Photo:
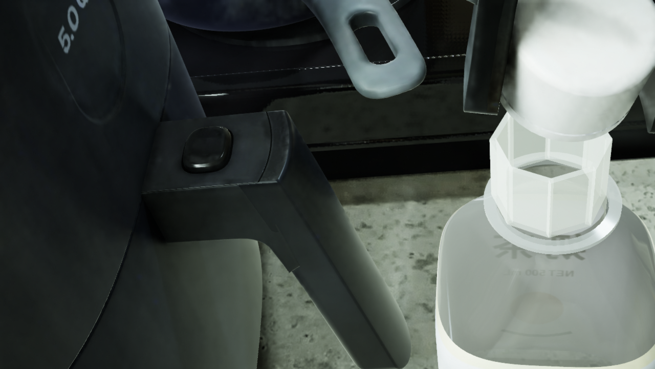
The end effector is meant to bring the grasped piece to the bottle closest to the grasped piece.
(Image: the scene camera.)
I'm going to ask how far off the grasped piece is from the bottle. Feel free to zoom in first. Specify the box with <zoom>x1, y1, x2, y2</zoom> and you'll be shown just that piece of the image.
<zoom>375, 0, 655, 280</zoom>
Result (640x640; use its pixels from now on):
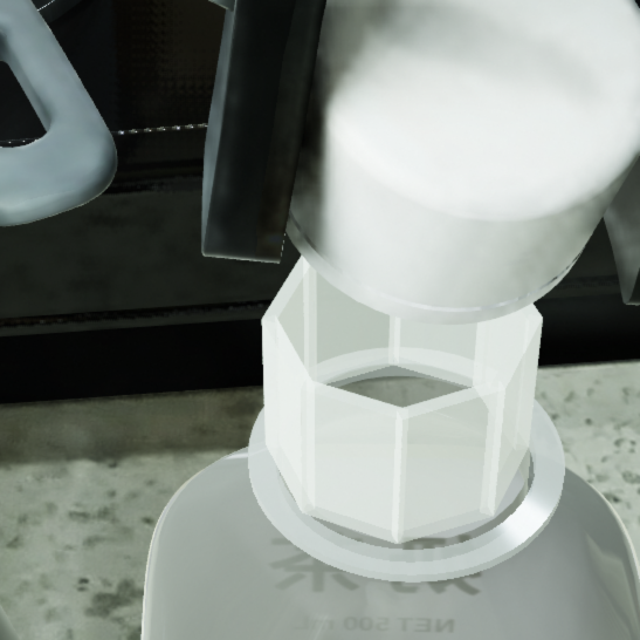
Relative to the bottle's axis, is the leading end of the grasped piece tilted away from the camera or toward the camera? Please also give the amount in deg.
Away, 20.7°
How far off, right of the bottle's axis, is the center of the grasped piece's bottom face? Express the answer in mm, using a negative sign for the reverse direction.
2
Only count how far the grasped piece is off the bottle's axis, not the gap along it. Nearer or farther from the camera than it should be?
farther
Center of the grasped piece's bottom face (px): [429, 178]
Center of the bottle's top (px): [398, 316]
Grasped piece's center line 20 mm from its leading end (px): [478, 72]
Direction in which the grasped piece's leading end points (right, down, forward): [0.03, 0.35, 0.93]
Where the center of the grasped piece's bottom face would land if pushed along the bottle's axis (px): [426, 252]
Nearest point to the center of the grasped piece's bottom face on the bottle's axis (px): [400, 242]
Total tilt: 23.3°
